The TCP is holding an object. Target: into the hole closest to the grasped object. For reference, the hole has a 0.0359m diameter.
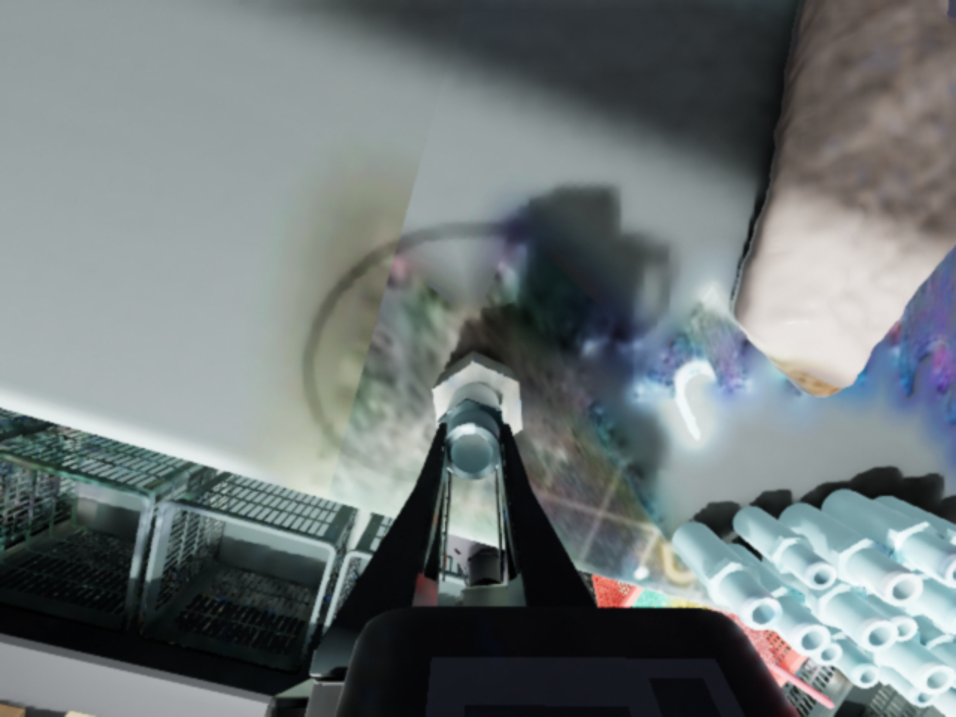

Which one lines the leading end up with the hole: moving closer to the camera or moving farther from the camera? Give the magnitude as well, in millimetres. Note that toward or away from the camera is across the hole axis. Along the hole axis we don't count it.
2 mm farther
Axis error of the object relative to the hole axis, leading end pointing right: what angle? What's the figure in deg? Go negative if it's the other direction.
1.1
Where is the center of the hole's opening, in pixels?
[478, 409]
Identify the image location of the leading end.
[473, 407]
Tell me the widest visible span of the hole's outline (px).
58
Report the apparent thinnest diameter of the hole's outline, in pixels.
56
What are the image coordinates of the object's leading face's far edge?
[474, 431]
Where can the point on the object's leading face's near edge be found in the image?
[472, 382]
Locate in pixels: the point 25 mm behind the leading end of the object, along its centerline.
[473, 422]
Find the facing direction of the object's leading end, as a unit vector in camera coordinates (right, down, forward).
[0.00, -0.15, 0.99]
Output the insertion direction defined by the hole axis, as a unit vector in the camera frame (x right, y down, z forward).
[-0.02, -0.16, 0.99]
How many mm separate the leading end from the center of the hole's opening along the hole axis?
Unclear from this far: roughly 0 to 7 mm. A closer look would help.
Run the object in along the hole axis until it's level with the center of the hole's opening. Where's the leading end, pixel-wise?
[473, 407]
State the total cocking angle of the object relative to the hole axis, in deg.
1.3
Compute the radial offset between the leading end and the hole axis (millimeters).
3
